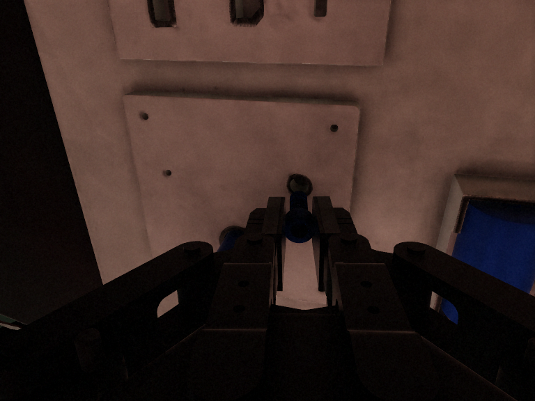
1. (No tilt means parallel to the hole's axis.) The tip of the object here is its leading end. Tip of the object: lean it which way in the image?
Right

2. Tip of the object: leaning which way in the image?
Left

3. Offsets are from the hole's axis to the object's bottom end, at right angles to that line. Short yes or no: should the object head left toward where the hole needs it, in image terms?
Yes

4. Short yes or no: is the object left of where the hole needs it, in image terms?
No

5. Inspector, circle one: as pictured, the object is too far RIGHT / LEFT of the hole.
Right

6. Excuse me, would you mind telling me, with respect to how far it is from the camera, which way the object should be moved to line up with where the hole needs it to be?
Nearer the camera

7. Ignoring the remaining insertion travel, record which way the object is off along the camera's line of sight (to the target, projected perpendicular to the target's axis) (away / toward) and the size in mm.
Away, 3.8 mm

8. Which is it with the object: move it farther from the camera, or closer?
Move it closer to the camera, 3.8 mm.
